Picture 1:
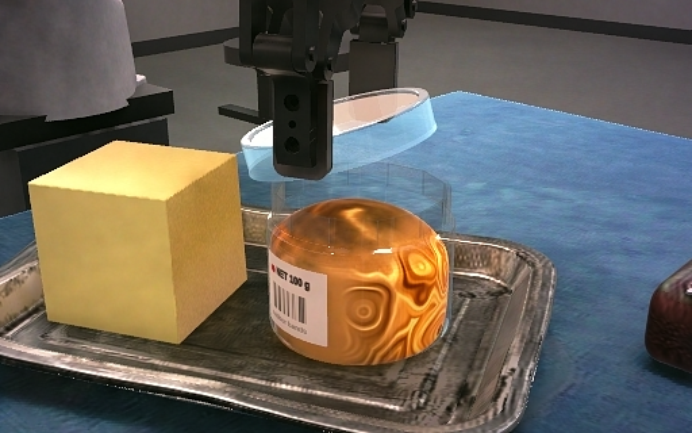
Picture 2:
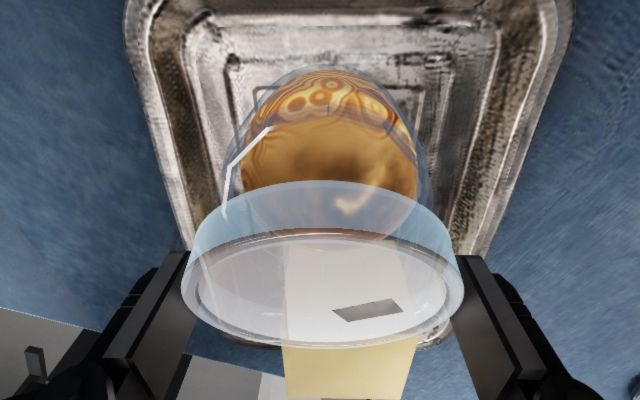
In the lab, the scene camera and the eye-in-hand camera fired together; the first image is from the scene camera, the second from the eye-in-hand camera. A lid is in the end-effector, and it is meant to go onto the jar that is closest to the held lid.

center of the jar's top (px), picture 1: (361, 188)
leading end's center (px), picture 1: (342, 148)
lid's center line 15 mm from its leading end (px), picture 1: (333, 114)
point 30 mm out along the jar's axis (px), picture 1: (362, 121)
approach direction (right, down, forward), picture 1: [0.00, 0.93, 0.37]
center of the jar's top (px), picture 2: (324, 215)
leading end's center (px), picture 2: (322, 267)
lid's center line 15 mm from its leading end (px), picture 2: (321, 310)
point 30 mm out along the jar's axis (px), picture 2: (322, 277)
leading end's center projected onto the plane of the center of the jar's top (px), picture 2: (323, 234)
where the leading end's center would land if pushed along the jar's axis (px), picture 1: (342, 185)
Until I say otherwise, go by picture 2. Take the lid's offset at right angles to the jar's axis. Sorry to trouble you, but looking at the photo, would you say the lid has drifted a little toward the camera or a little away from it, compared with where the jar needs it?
away
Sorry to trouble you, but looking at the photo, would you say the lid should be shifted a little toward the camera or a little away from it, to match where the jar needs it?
toward
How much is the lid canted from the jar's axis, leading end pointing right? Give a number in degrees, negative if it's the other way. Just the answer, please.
-1
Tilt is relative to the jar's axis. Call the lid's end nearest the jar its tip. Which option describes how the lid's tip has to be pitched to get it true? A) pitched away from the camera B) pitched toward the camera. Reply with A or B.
A
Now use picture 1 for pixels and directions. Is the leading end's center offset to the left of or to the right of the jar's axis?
left
